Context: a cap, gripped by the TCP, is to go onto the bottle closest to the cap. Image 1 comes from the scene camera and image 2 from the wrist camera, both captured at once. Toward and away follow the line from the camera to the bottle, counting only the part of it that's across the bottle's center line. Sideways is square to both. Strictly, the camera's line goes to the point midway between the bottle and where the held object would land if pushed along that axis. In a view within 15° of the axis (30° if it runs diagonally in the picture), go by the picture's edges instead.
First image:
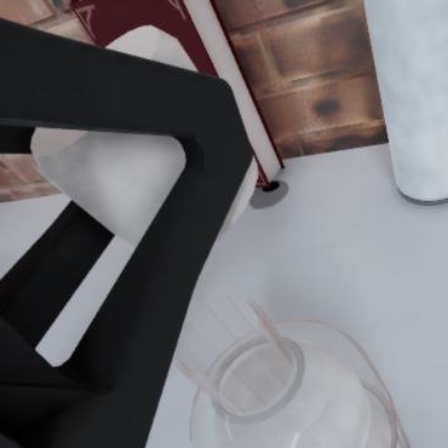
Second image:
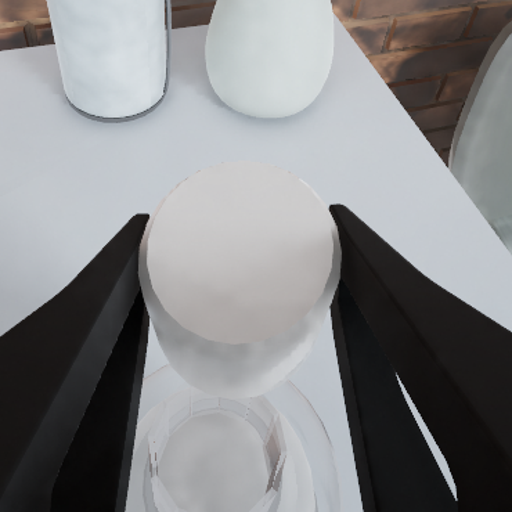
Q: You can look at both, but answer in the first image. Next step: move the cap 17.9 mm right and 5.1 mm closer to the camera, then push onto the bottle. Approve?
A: Not yet. That move goes the wrong way. Swing the cap's top 9° right, pivoting on its bottom. Shift the cap 17.9 mm left and 5.1 mm closer to the camera. Then push it straight on.
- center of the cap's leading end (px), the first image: (196, 205)
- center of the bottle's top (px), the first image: (216, 334)
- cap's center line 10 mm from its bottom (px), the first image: (166, 172)
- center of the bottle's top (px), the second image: (217, 444)
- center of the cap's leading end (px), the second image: (238, 301)
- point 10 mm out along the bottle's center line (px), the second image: (219, 430)
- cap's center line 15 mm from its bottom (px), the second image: (239, 275)
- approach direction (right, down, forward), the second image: [-0.06, 0.72, 0.70]
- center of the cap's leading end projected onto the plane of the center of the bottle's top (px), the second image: (229, 363)
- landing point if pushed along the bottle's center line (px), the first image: (255, 291)
